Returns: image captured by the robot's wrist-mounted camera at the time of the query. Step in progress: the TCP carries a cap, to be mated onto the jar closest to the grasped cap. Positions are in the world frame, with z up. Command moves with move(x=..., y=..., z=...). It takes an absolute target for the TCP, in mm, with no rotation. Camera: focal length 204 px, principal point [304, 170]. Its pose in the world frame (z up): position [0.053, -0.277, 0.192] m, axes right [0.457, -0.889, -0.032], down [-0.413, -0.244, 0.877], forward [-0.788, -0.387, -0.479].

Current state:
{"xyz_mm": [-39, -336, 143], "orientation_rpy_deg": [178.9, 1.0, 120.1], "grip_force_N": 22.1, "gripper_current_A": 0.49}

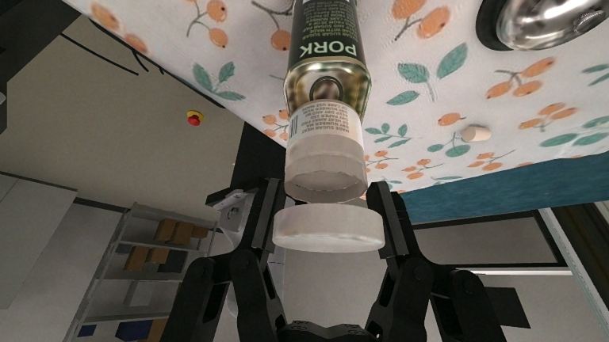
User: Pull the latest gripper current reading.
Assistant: 0.49 A
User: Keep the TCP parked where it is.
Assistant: move(x=-39, y=-336, z=143)
